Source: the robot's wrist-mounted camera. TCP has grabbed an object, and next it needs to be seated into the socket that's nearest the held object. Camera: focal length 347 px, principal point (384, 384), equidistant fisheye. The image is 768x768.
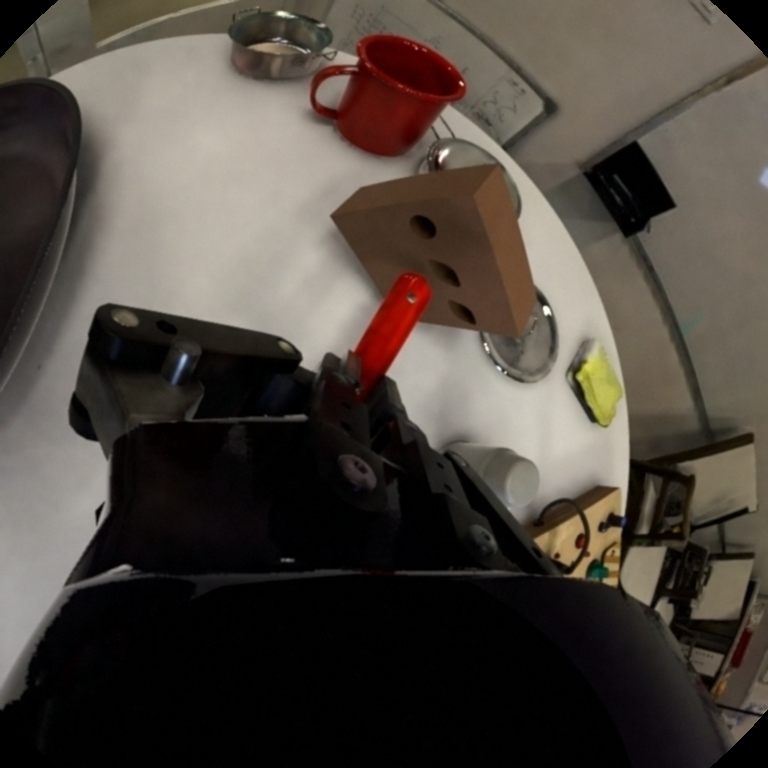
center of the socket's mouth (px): (444, 273)
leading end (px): (420, 277)
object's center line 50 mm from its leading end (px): (372, 357)
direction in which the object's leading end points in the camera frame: [0.47, -0.83, 0.28]
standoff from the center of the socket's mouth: 9.7 mm
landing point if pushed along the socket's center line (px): (429, 265)
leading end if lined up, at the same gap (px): (436, 285)
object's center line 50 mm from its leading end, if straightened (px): (366, 353)
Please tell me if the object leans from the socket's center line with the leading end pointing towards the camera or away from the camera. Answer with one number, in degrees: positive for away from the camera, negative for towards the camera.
-1
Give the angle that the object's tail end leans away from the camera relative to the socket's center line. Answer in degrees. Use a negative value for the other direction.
1
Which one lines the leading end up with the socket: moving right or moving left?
right
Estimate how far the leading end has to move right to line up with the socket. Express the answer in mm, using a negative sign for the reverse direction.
8.6
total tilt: 4°
